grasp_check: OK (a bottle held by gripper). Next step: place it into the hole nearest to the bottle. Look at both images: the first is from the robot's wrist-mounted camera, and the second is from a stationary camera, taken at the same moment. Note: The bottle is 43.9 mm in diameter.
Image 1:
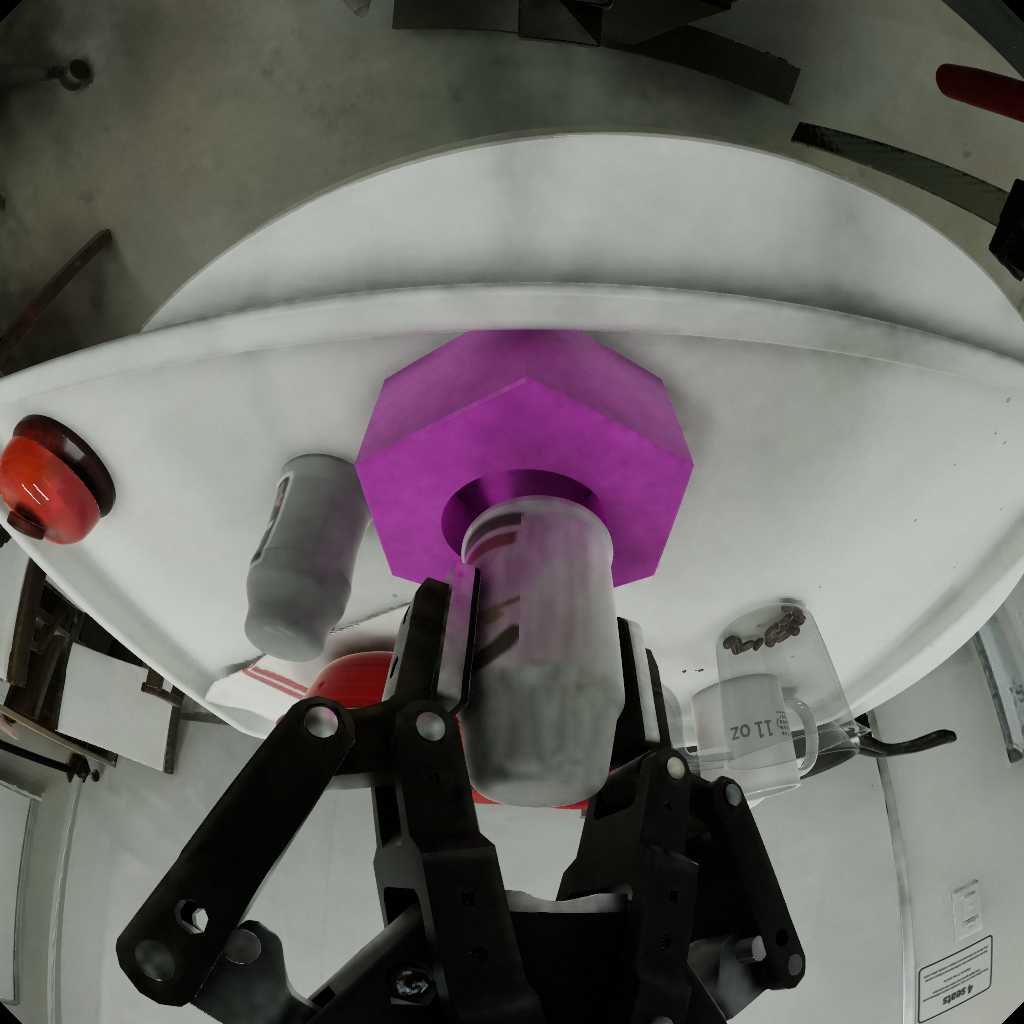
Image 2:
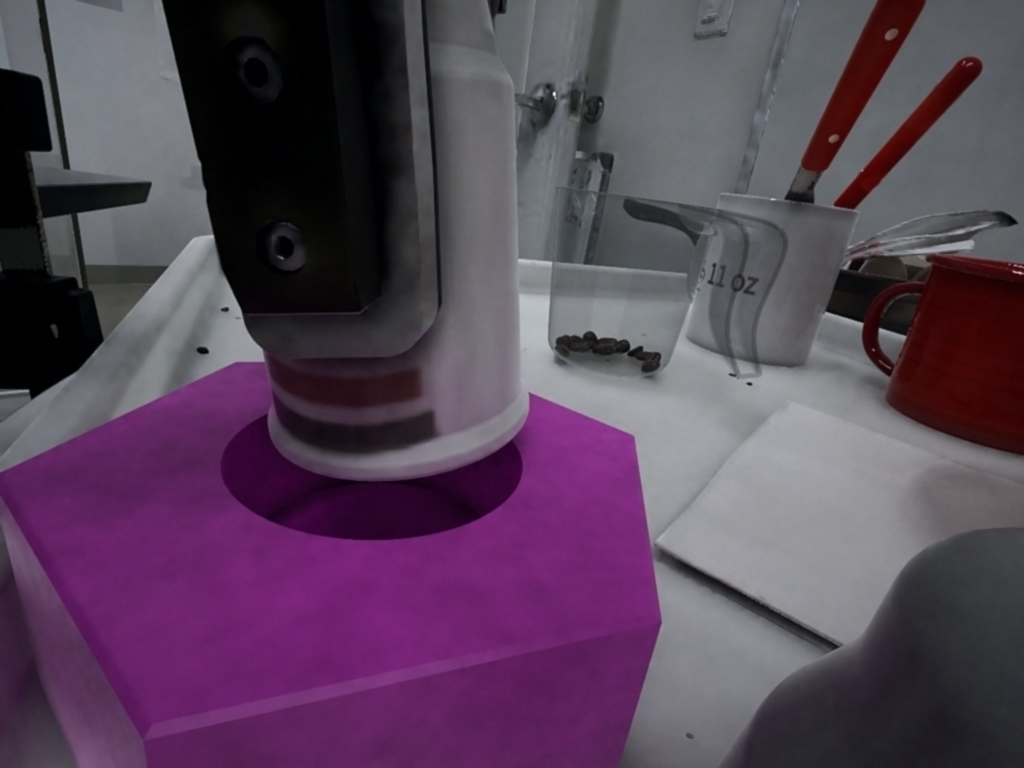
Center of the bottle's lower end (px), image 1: [537, 552]
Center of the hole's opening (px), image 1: [524, 529]
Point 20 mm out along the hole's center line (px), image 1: [524, 587]
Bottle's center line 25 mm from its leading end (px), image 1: [537, 620]
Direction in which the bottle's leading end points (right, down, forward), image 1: [0.03, -0.64, 0.77]
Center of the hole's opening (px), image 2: [382, 449]
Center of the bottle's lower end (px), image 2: [404, 411]
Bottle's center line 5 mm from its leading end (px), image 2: [402, 385]
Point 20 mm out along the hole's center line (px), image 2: [387, 337]
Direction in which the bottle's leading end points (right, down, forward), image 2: [0.01, 0.91, 0.42]
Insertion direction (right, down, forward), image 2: [-0.13, 0.93, 0.35]
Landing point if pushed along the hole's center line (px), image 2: [403, 437]
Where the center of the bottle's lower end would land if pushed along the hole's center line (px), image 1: [536, 538]

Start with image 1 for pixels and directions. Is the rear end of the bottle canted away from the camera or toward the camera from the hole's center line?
Toward

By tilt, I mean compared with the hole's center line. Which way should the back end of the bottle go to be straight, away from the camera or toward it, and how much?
Away from the camera, 9 degrees.

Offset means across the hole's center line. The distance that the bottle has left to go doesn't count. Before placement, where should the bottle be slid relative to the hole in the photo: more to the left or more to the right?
It should be slid more to the left.

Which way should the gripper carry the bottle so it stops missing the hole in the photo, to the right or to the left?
It should carry it to the left.

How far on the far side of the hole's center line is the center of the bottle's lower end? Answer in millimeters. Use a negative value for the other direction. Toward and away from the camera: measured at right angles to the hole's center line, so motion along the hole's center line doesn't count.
4.4

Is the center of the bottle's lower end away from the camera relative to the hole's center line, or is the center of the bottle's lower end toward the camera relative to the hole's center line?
Away
